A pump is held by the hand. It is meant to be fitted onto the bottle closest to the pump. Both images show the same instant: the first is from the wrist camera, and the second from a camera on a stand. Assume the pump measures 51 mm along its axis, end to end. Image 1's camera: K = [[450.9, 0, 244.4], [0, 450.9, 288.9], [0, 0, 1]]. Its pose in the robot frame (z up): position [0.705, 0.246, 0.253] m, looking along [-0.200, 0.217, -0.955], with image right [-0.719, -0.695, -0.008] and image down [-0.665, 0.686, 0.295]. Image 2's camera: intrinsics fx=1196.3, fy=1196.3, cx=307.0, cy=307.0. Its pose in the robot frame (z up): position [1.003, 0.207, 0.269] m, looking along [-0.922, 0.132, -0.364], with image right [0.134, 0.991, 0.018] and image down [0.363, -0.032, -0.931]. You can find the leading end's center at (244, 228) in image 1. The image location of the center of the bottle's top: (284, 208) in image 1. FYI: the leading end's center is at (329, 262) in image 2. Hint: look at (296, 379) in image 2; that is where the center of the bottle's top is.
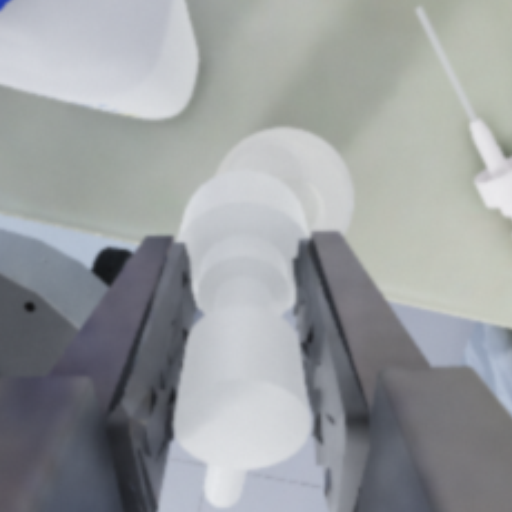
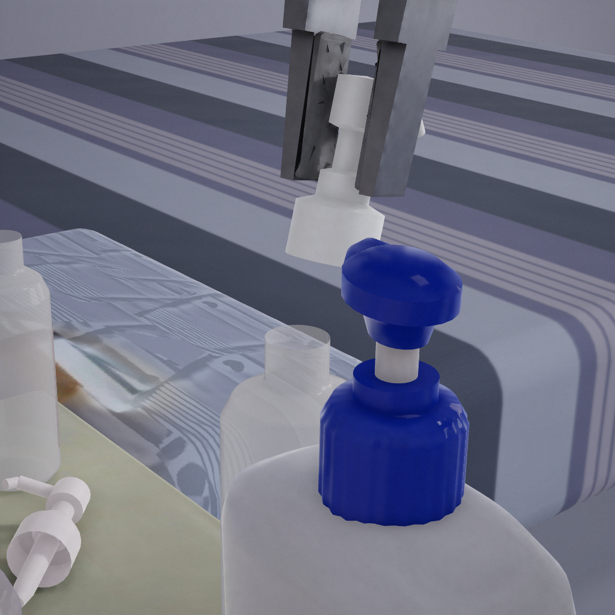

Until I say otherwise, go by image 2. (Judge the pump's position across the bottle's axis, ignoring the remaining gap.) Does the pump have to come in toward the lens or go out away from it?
out
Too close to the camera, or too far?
Too close.
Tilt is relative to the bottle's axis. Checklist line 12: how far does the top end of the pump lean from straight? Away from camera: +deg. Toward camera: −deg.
15.0°
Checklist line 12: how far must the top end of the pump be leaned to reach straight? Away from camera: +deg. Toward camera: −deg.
-15.0°
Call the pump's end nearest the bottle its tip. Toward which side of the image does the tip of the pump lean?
Left
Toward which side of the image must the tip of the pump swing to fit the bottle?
Right
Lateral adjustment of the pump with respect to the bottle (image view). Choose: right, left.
Left
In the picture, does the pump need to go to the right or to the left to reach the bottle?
It needs to go to the left.
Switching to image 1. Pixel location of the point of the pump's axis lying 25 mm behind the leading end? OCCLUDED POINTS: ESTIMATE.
(242, 302)
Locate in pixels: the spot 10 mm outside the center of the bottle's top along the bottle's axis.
(287, 213)
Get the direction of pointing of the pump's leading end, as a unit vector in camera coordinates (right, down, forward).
[0.01, -0.59, 0.81]
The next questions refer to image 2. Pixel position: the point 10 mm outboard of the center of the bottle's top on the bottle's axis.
(297, 348)
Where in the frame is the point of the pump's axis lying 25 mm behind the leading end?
(349, 173)
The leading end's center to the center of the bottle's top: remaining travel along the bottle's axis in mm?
39 mm
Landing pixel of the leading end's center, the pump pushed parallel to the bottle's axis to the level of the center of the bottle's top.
(325, 391)
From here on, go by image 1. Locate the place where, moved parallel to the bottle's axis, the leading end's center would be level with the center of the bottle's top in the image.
(245, 205)
